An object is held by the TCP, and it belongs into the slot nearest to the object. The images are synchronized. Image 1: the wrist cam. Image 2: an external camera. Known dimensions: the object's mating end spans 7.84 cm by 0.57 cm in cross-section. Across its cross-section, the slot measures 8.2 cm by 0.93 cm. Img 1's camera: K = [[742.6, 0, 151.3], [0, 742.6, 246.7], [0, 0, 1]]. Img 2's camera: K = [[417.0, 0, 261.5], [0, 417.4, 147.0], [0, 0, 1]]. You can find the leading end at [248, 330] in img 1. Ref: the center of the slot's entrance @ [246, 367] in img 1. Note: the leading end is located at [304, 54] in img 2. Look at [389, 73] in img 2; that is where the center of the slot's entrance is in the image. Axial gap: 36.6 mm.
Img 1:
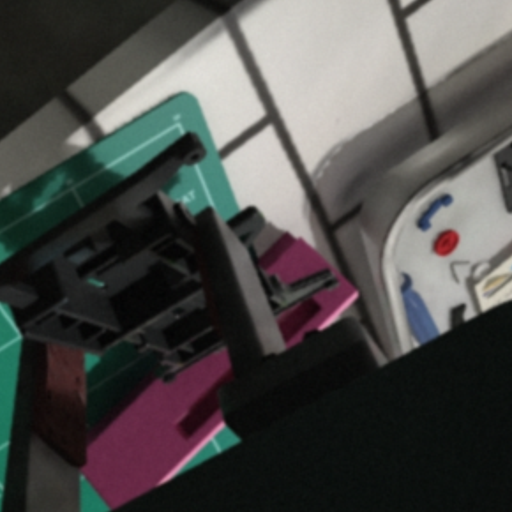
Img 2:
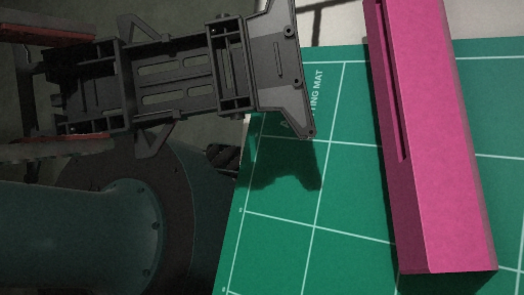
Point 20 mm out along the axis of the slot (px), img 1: [238, 366]
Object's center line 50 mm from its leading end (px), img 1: [199, 306]
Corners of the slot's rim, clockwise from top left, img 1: [171, 424], [306, 292], [322, 307], [186, 441]
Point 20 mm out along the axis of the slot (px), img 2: [345, 74]
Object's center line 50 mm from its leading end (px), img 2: [202, 73]
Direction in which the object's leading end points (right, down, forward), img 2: [0.98, -0.15, -0.13]
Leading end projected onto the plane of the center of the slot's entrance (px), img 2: [382, 52]
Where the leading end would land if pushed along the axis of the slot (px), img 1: [260, 336]
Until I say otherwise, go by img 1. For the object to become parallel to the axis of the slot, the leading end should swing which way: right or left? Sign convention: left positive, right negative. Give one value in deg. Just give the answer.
10
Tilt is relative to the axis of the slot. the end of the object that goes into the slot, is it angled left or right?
right
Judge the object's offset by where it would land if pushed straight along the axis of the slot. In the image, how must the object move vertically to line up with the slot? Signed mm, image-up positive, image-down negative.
-13.1 mm
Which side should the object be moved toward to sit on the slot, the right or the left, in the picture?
left
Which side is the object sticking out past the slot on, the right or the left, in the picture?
right
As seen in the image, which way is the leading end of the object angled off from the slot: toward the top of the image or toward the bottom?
bottom
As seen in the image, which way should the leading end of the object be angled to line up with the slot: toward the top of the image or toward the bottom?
top
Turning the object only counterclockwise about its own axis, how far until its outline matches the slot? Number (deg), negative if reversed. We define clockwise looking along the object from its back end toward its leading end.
15
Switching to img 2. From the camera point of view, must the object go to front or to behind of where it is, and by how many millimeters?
To front, 11.1 mm
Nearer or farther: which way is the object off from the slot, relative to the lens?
Farther
